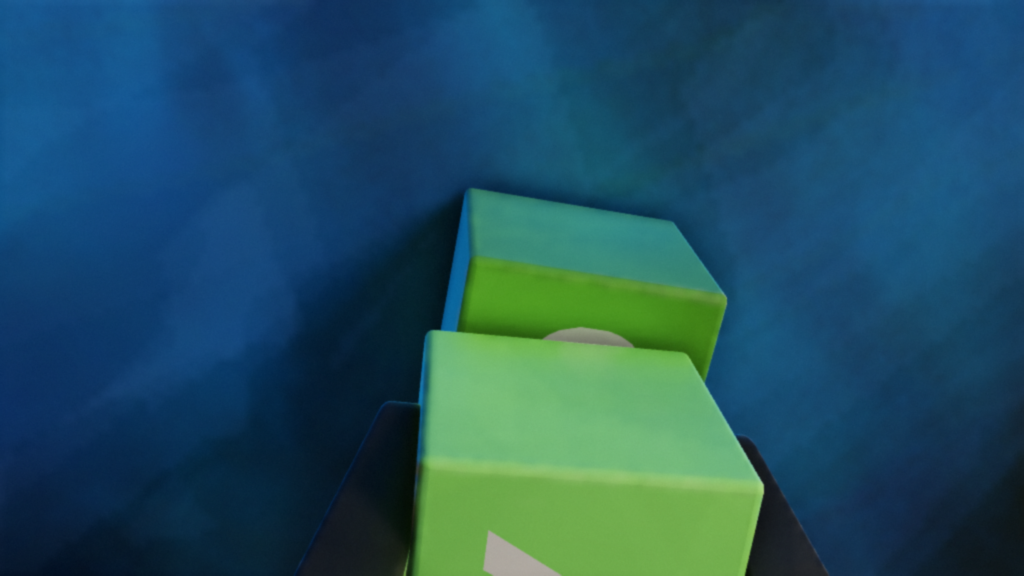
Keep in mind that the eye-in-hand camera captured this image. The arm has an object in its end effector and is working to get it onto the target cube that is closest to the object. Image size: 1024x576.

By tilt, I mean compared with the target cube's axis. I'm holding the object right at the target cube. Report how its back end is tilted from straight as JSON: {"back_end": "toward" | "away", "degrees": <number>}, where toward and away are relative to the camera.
{"back_end": "toward", "degrees": 1.6}
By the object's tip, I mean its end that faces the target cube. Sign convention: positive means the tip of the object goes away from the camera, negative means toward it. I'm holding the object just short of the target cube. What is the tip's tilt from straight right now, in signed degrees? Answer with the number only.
1.6
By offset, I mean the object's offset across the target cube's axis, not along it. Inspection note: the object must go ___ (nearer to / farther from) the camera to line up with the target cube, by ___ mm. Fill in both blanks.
Nearer to, 5.9 mm
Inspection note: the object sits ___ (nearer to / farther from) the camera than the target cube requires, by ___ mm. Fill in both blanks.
Farther from, 5.9 mm
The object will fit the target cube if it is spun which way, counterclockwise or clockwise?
clockwise
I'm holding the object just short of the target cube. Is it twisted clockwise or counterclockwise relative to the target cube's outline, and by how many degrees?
Counterclockwise, 3.6 degrees.
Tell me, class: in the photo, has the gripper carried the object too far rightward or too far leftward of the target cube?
It has carried it too far leftward.
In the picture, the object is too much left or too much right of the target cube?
Too much left
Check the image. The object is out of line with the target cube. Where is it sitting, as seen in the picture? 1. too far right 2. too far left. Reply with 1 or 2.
2
